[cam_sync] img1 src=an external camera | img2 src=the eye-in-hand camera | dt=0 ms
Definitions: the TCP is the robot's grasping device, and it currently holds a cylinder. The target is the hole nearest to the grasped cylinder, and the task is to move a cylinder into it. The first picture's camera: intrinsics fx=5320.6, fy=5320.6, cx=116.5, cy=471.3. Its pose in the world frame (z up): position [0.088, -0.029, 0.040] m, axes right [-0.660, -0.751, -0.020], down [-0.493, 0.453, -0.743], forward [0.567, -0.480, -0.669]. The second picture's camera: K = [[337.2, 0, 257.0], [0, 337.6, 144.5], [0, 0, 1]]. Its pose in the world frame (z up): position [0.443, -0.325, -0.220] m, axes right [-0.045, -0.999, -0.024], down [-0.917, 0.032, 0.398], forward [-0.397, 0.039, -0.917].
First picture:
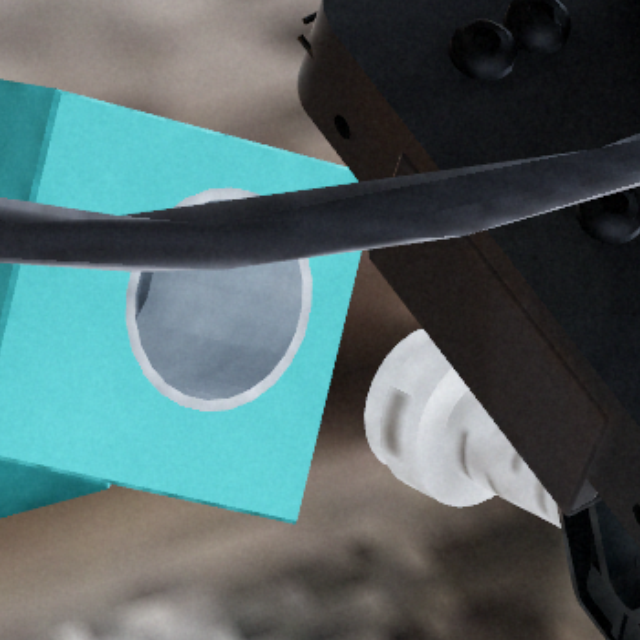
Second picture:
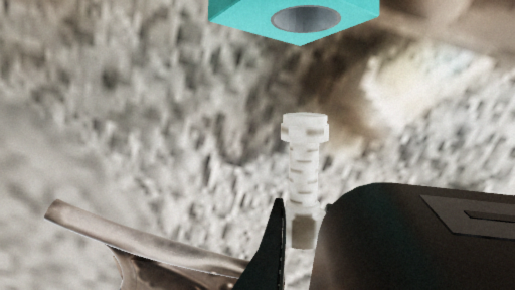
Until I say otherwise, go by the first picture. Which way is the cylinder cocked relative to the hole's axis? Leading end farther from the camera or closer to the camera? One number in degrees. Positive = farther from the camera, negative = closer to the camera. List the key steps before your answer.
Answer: If it were straight, the cylinder would be seen about 38° from end-on
It's seen about 47° from end-on
Its back end leans 47 - 38 = 9° farther from the camera, so its leading end points closer to the camera
So: -9
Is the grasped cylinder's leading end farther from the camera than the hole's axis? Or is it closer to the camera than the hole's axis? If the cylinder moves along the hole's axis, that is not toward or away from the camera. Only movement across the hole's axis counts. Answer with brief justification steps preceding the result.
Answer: The first picture: leading end at [420, 396], hole at [219, 299]
The second picture: leading end at [305, 113], hole at [305, 20]
Let g be the gap along the axis, d the offset away from the first picture's camera, and s the offset downward in the first picture
s ≈ 5.5 mm
In the first picture it looks 23.8 mm out along the axis: 0.58 g + 0.82 d - 0.01 s = 23.8
In the second picture it looks 33.8 mm out along the axis: 0.93 g + 0.25 d + 0.28 s = 33.8
Solving: g = 33.2 mm, d = 5.6 mm
So: farther
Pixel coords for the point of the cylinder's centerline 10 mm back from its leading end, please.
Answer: [480, 426]
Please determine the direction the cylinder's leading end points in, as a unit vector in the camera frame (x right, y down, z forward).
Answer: [-0.61, -0.34, 0.72]
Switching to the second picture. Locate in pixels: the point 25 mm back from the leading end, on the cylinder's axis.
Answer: [303, 175]
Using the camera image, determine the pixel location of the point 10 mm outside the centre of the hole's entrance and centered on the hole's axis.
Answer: [304, 47]
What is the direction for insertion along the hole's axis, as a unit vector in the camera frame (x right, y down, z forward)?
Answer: [0.02, -1.00, 0.03]
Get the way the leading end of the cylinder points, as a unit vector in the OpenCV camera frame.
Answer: [0.00, -0.98, -0.19]
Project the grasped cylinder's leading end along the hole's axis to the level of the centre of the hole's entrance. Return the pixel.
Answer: [306, 28]
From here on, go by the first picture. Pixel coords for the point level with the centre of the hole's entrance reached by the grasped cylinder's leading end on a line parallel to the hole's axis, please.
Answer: [248, 355]
